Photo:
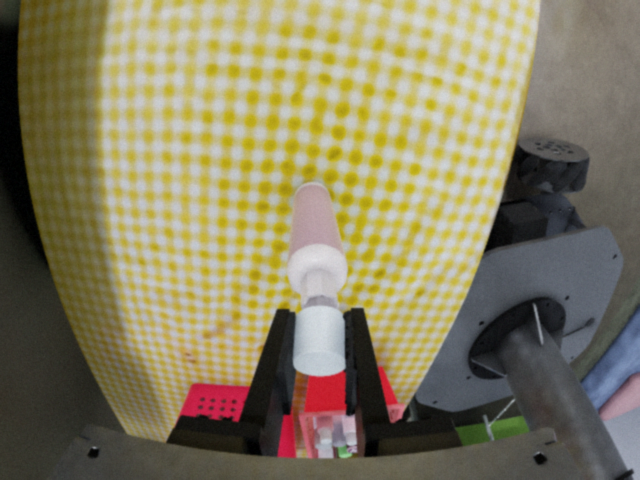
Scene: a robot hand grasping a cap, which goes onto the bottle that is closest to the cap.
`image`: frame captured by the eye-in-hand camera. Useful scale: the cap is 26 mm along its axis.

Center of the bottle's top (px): (320, 307)
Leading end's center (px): (320, 320)
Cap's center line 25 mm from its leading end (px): (319, 363)
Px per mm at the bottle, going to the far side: 1.4
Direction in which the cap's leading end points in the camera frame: [0.01, -0.65, 0.76]
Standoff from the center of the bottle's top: 10 mm
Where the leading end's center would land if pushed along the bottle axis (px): (319, 307)
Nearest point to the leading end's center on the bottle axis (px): (321, 320)

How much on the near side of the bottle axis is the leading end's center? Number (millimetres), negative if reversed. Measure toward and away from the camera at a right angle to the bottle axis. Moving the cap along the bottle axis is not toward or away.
0

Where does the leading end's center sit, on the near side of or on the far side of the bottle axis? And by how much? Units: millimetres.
0 mm

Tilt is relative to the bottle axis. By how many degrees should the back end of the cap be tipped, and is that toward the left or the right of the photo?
4°, toward the right.

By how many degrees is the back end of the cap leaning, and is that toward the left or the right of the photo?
4°, toward the left.

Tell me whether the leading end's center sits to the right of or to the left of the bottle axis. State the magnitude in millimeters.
0 mm

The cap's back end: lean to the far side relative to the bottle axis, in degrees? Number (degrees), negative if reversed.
10

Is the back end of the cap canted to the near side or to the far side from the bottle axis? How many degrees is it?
Far side, 10°
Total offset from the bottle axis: 0 mm
